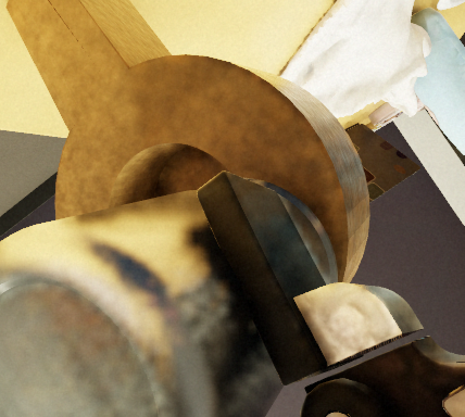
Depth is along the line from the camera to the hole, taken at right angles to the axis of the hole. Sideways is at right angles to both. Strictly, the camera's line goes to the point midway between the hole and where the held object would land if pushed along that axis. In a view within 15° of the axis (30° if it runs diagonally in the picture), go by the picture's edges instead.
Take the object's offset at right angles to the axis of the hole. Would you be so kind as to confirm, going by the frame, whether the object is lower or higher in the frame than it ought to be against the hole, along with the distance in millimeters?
Lower, 22.2 mm
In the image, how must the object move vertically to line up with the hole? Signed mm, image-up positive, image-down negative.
+22.2 mm
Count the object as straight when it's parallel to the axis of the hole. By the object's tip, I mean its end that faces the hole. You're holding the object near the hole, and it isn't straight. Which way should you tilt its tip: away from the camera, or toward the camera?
toward
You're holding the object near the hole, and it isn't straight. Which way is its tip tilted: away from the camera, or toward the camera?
away
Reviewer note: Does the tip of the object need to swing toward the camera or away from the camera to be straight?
The tip needs to swing 4° toward the camera.
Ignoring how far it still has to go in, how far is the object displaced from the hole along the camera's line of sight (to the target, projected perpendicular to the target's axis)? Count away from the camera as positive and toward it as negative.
-17.6 mm
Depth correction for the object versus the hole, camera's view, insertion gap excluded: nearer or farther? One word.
farther
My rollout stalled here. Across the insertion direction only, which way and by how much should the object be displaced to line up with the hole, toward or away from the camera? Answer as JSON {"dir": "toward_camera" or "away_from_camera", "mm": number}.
{"dir": "away_from_camera", "mm": 17.6}
